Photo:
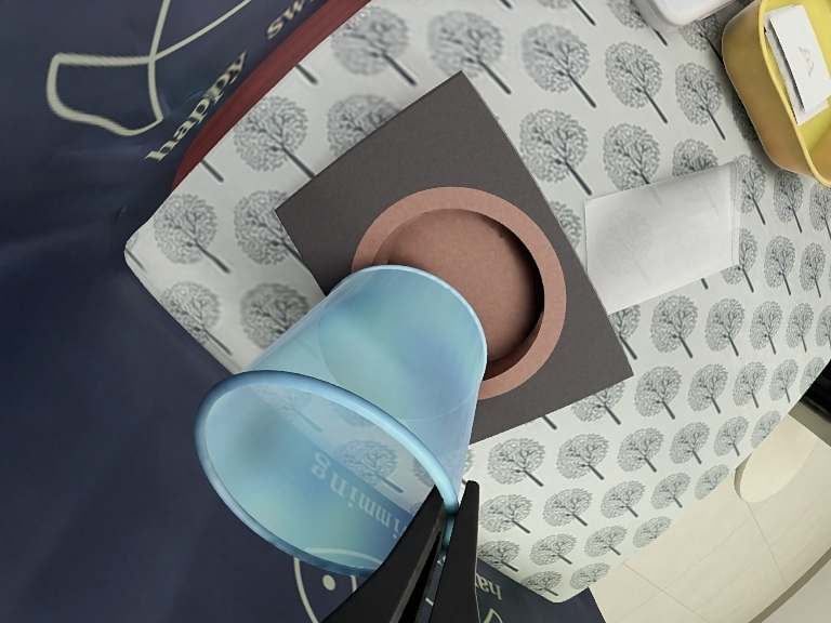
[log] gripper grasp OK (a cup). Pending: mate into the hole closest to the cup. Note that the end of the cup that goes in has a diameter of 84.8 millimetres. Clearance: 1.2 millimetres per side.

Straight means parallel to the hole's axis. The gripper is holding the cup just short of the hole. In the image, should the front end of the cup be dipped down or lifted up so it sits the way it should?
down

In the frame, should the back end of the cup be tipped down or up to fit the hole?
up

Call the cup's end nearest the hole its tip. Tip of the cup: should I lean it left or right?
Right.

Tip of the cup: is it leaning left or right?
Left.

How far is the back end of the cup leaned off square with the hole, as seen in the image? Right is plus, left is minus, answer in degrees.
3°

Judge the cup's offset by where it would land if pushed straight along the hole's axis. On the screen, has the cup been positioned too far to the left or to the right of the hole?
It has been positioned too far to the left.

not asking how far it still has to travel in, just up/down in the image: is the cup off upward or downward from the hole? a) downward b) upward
a
